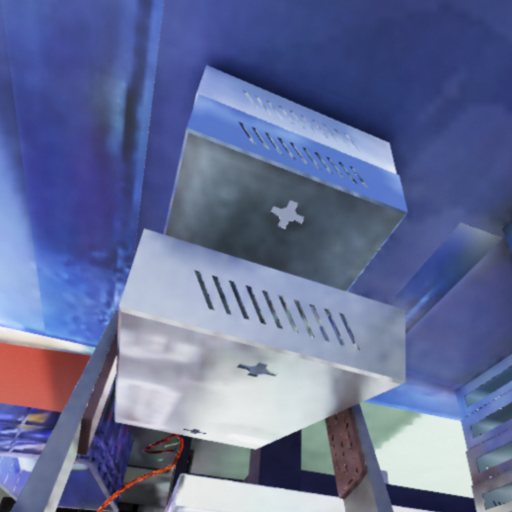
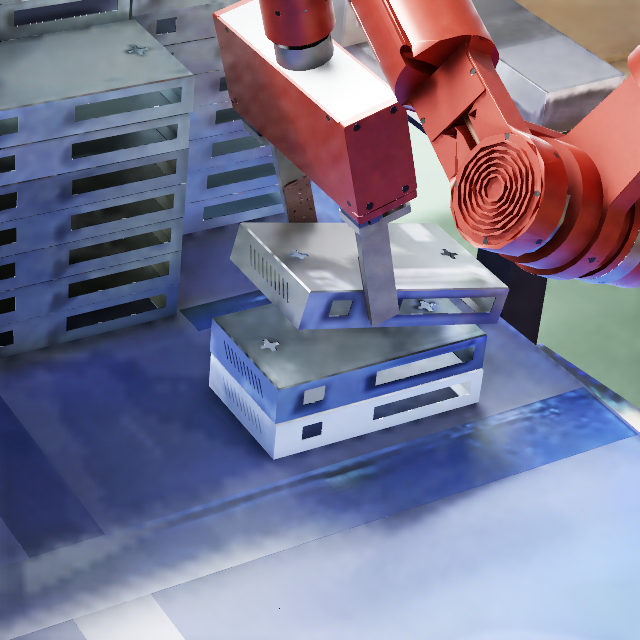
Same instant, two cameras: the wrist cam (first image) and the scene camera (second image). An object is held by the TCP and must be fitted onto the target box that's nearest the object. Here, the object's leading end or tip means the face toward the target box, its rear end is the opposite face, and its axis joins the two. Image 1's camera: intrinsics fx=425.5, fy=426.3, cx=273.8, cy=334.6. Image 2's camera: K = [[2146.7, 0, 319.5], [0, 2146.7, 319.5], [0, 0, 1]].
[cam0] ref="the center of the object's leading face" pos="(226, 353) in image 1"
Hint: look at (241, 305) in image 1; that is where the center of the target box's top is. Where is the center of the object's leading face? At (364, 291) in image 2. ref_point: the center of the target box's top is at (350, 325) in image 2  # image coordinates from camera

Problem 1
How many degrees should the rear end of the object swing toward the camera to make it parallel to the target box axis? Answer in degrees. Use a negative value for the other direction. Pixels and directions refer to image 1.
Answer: 13
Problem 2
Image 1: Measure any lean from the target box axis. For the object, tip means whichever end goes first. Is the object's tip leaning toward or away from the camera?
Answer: It's leaning toward the camera.
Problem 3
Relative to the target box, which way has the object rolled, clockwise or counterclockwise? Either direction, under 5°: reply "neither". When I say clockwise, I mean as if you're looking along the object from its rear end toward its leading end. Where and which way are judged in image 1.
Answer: neither
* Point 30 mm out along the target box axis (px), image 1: (235, 352)
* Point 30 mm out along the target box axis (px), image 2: (354, 288)
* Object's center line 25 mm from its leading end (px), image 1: (217, 402)
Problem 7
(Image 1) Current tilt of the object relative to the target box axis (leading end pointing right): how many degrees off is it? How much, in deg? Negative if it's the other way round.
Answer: 3
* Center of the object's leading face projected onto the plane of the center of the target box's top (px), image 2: (360, 325)
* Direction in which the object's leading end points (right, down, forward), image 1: [0.13, -0.90, 0.42]
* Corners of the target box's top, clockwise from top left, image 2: (211, 316), (416, 267), (488, 334), (277, 389)
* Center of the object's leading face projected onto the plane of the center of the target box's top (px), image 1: (232, 311)
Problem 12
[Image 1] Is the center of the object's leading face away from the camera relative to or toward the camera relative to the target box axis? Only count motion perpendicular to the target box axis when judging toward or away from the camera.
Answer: Away
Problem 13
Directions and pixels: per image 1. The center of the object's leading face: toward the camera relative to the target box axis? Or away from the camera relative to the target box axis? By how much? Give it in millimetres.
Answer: Away, 6.1 mm
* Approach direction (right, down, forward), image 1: [0.05, -0.79, 0.61]
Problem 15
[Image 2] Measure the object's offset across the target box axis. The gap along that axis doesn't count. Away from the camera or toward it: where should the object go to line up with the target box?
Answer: Toward it
